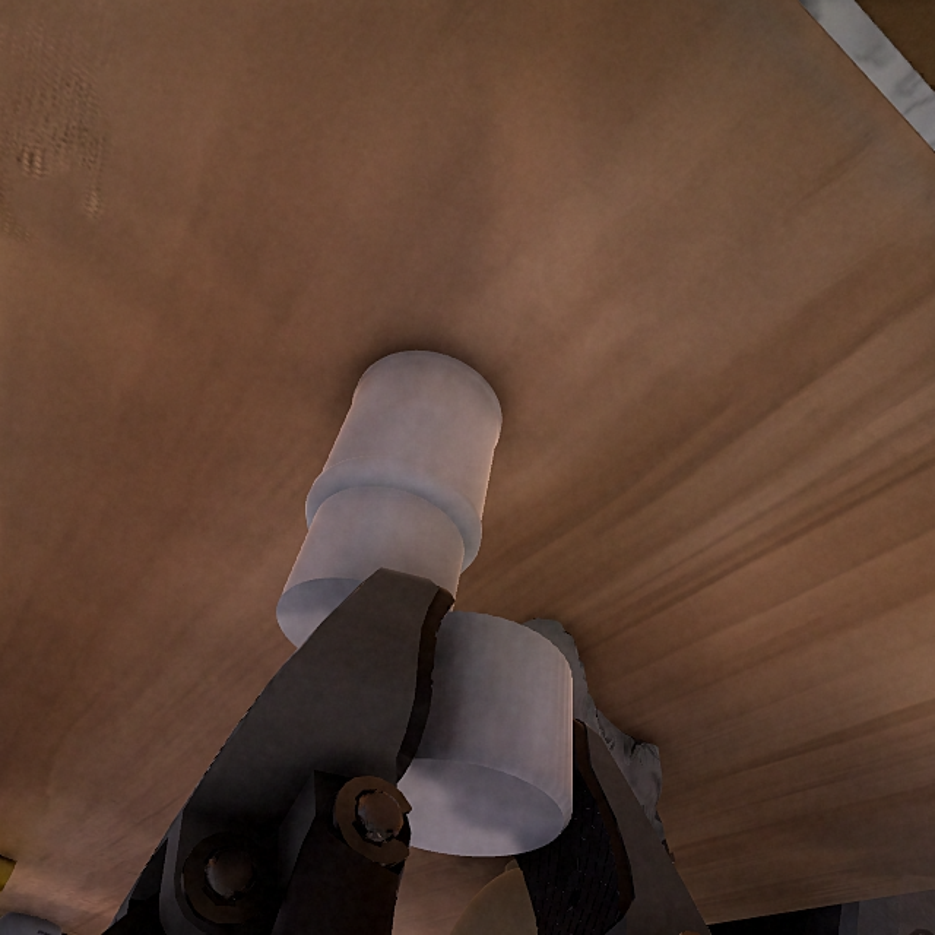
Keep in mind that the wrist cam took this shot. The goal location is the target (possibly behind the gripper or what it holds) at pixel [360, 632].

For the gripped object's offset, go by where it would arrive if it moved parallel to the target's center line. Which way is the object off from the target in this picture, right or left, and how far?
Right, 21.0 mm
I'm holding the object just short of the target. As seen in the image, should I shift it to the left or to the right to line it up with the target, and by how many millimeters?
To the left, 21.0 mm
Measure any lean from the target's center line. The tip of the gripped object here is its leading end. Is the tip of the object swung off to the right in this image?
No.
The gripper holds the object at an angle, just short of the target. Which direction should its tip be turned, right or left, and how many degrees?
Right, 2 degrees
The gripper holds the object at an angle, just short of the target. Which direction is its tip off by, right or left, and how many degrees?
Left, 2 degrees
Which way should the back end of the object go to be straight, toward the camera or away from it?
Away from the camera, by 2°.
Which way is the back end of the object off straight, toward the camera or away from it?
Toward the camera, by 2°.
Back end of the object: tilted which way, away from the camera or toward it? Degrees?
Toward the camera, 2°
